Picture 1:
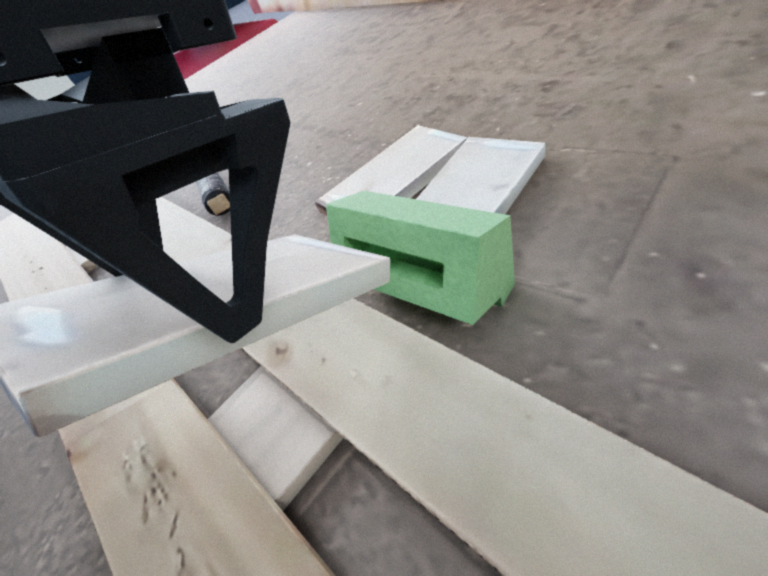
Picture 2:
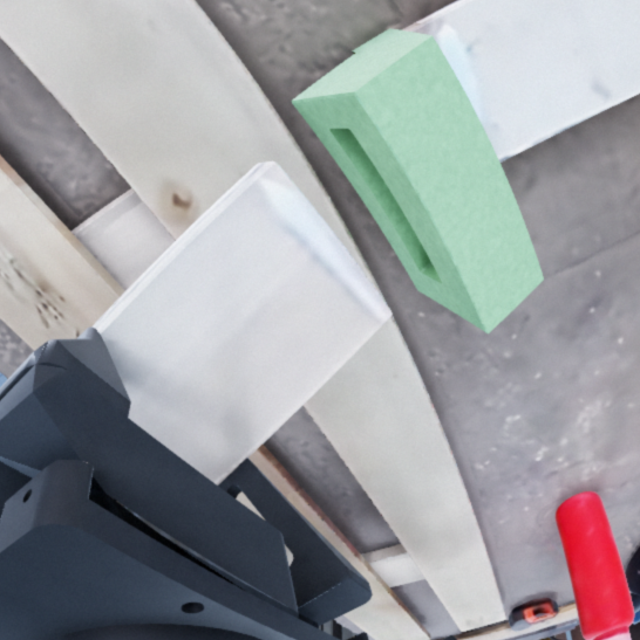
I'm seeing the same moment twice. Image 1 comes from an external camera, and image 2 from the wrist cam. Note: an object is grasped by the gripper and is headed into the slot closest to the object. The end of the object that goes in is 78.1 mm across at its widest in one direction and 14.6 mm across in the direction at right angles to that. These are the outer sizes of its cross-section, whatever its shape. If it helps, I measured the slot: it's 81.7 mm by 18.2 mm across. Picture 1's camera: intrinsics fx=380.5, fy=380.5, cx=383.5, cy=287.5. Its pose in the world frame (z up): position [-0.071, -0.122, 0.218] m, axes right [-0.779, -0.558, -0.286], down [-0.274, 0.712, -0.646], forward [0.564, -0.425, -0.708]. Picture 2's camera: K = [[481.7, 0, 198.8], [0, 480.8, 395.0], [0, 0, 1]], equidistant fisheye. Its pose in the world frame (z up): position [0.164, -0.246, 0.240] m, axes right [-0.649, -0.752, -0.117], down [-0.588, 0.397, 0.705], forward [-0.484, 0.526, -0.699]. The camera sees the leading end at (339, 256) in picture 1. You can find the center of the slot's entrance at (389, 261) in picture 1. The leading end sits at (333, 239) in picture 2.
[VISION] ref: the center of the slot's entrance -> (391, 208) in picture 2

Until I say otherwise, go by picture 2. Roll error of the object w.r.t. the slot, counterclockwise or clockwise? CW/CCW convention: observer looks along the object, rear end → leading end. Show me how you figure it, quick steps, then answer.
Across its leading end, its midline runs from (270, 159) to (384, 309)
Matched to the slot, that would run from (271, 159) to (382, 309)
So it's rolled about 2° counterclockwise
Answer: counterclockwise

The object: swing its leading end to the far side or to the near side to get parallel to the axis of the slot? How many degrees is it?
6° to the near side

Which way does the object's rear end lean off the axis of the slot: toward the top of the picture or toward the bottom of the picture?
down

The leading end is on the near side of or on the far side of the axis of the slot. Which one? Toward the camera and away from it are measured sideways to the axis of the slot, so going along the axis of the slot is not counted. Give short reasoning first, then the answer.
Picture 2: leading end at (333, 239), slot at (391, 208)
Picture 1: leading end at (339, 256), slot at (389, 261)
Let g be the gap along the axis, d the offset away from picture 2's camera, and s the offset downward in picture 2
s ≈ -5.2 mm
In picture 2 it looks 24.4 mm out along the axis: 0.94 g + 0.34 d = 24.4
In picture 1 it looks -17.7 mm across the axis (down is positive): 0.99 d + 0.17 s = -17.7
Solving: g = 32.1 mm, d = -17.0 mm
Answer: near side
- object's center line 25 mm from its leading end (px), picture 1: (308, 266)
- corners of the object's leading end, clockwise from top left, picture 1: (296, 233), (391, 257), (390, 282), (298, 255)
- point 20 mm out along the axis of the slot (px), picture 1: (369, 272)
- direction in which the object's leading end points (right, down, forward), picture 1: [0.62, -0.29, 0.73]
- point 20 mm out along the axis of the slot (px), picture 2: (357, 237)
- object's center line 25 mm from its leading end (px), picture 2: (288, 285)
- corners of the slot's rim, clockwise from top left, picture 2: (328, 128), (349, 128), (443, 284), (420, 272)
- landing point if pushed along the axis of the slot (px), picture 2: (393, 188)
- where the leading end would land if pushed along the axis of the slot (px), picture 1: (373, 239)

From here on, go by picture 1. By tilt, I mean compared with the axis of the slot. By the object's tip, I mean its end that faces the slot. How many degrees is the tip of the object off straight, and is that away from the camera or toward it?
5°, away from the camera

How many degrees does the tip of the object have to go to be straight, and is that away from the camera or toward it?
5°, toward the camera
